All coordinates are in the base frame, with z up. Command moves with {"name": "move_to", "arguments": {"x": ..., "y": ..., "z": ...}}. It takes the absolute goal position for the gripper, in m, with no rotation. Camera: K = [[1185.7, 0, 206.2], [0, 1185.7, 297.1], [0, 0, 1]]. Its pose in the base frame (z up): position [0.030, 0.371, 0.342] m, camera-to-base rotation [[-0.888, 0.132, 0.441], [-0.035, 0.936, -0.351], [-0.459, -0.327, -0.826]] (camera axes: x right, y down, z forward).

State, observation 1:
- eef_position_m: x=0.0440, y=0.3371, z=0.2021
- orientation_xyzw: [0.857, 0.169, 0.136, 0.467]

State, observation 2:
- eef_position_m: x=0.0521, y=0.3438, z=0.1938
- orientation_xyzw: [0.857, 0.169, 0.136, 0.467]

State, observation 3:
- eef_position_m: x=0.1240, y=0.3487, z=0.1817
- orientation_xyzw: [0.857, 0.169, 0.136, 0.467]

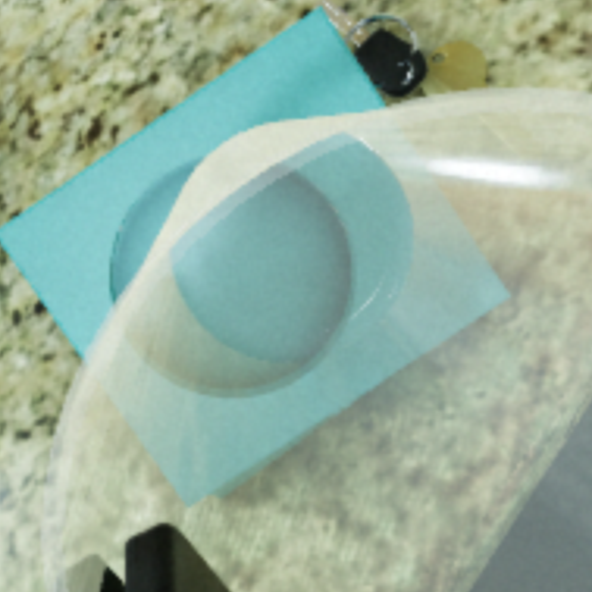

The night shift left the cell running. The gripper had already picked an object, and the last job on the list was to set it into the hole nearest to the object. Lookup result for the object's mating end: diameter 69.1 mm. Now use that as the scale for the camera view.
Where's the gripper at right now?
x=0.1240, y=0.3487, z=0.1817
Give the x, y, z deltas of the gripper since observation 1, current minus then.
x=0.0800, y=0.0116, z=-0.0204
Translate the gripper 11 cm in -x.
{"name": "move_to", "arguments": {"x": 0.0140, "y": 0.3487, "z": 0.1817}}
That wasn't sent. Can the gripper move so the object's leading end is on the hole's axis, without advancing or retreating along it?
{"name": "move_to", "arguments": {"x": 0.1403, "y": 0.3586, "z": 0.1841}}
